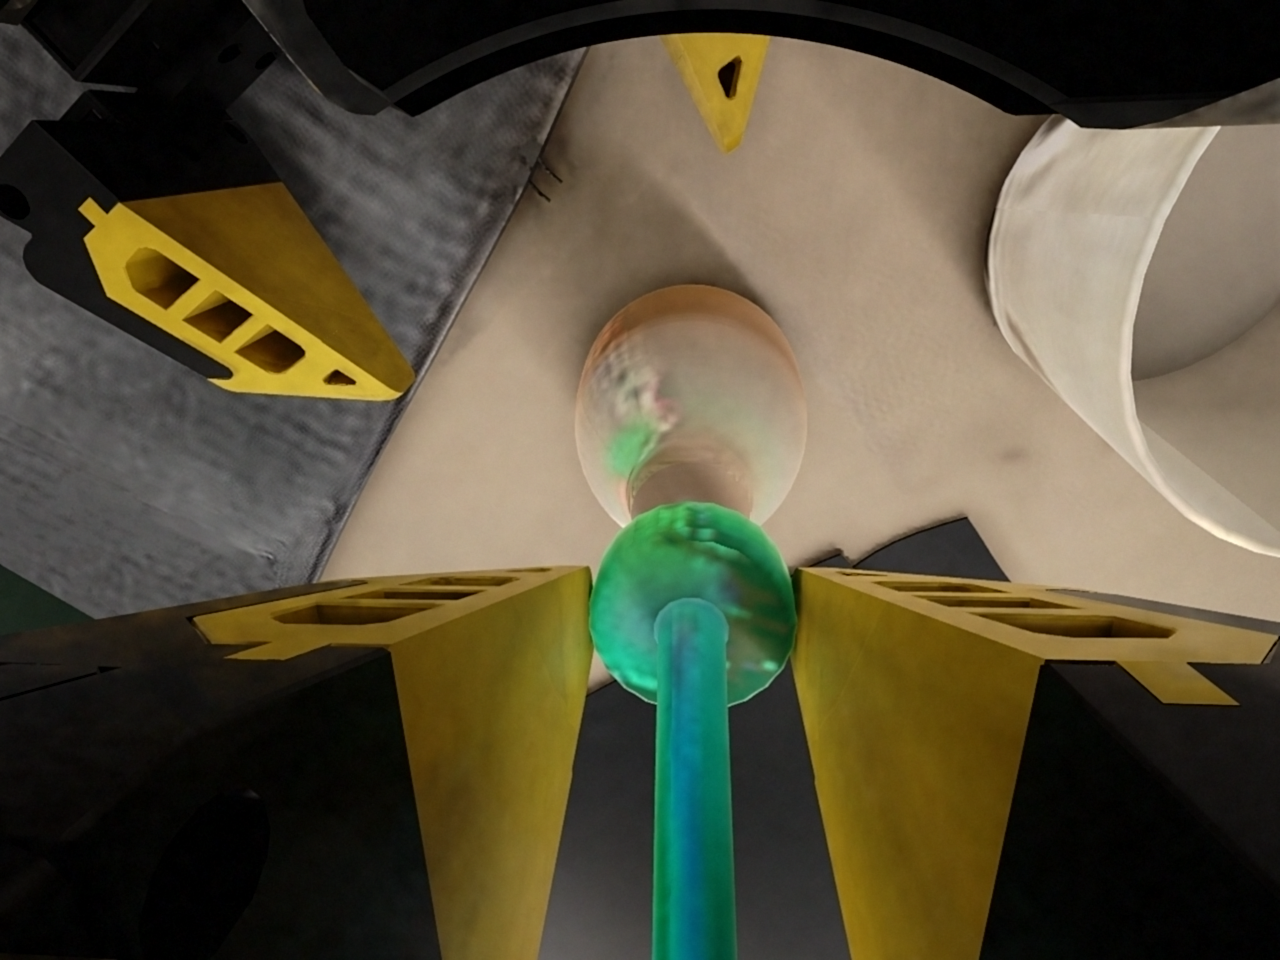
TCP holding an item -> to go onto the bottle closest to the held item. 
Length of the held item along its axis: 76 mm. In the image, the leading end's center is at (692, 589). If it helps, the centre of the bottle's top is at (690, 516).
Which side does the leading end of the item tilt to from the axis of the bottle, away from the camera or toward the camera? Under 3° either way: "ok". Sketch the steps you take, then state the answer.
If it were straight, the item would be seen about 36° from end-on
It's seen about 28° from end-on
Its back end leans 36 - 28 = 8° toward the camera, so its leading end points away from the camera
Answer: away
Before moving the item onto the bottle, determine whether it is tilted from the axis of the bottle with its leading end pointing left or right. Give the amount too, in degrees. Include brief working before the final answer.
Leading end at (692, 589)
50 mm back along its center line: (687, 850)
If it were straight, that would be at (695, 901)
The difference has a component of 7.4 px left
At about 10.83 px/mm, that's 7.4 / 10.83 = 0.7 mm
Its back end leans asin(0.7 / 50) = 1° that way, so its leading end points right
Answer: 1° right
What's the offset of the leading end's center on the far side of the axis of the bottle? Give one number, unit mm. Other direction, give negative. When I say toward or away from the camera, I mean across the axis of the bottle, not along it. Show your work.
Leading end at (692, 589), bottle at (690, 516)
Gap along the axis ≈ 25.2 mm
Pushed straight on, it lands at (691, 516)
Its miss has a component of 0.3 px toward the camera
Scale that way ≈ 4.3 px/mm
Offset = 0.3 / 4.3 = 0.1 mm
Answer: -0.1
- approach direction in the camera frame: [0.07, -0.43, 0.90]
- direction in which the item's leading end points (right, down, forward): [0.09, -0.30, 0.95]
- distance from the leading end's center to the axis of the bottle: 0.3 mm
